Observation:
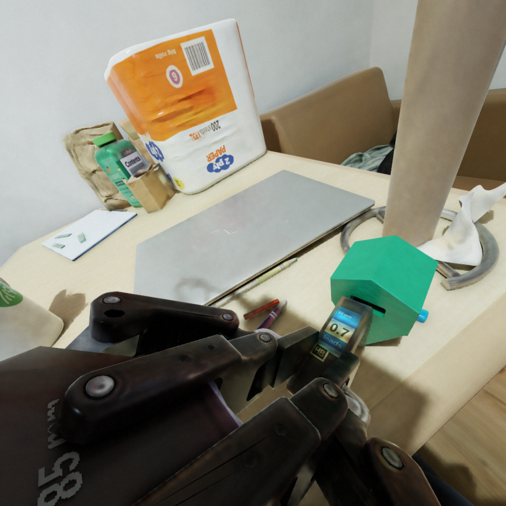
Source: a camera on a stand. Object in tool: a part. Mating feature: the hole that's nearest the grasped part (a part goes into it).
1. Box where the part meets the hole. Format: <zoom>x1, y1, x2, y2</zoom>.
<zoom>270, 240, 410, 380</zoom>
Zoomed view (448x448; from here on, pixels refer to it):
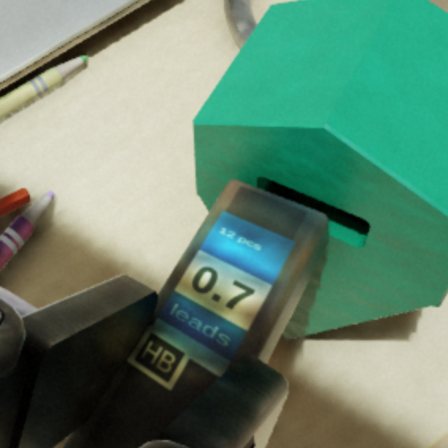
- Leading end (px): (279, 205)
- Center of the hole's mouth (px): (308, 211)
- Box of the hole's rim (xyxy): [255, 174, 371, 250]
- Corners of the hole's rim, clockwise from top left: (257, 174), (371, 222), (363, 250), (255, 201)
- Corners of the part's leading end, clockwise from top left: (230, 174), (331, 212), (332, 240), (234, 200)
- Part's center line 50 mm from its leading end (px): (150, 432)
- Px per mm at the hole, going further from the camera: 2.7
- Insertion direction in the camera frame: [0.64, -0.65, 0.42]
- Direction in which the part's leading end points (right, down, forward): [0.65, -0.65, 0.40]
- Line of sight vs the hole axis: 59°
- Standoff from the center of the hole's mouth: 0.8 mm
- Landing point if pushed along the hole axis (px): (281, 202)
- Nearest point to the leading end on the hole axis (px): (307, 214)
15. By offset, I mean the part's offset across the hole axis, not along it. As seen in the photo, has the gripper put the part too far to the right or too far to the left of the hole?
It has put it too far to the left.
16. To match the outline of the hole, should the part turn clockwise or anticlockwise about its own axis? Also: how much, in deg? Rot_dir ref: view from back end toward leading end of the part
Clockwise, 7°
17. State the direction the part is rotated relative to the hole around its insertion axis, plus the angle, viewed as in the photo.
counterclockwise, 7°
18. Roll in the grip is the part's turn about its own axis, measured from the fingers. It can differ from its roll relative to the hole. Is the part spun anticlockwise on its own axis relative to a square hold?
Yes
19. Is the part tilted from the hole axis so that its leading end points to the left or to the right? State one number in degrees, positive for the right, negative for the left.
1
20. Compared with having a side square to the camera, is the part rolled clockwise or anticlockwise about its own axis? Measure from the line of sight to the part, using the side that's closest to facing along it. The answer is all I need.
Anticlockwise
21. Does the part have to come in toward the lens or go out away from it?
in
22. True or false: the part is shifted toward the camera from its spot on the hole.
False
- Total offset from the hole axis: 5.2 mm
